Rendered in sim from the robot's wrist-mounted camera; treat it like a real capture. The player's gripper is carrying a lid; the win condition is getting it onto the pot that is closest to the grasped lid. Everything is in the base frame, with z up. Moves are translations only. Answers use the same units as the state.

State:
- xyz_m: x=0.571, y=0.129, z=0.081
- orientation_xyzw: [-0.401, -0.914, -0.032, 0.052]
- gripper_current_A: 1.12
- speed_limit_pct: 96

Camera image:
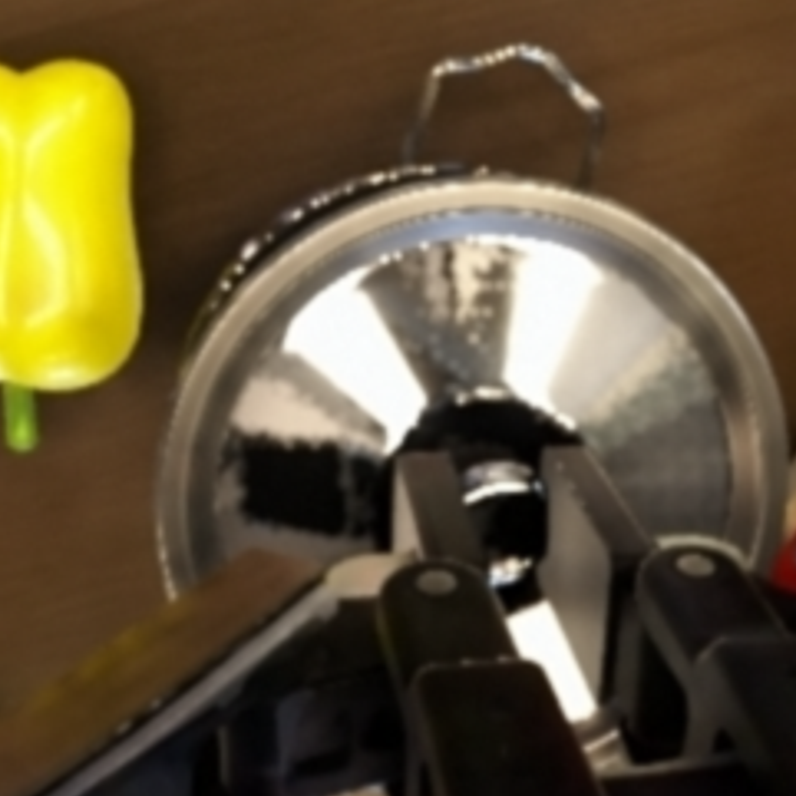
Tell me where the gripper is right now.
x=0.571, y=0.129, z=0.081
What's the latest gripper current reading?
1.12 A
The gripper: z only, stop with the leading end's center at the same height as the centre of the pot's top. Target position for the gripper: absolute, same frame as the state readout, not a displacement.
x=0.571, y=0.129, z=0.037
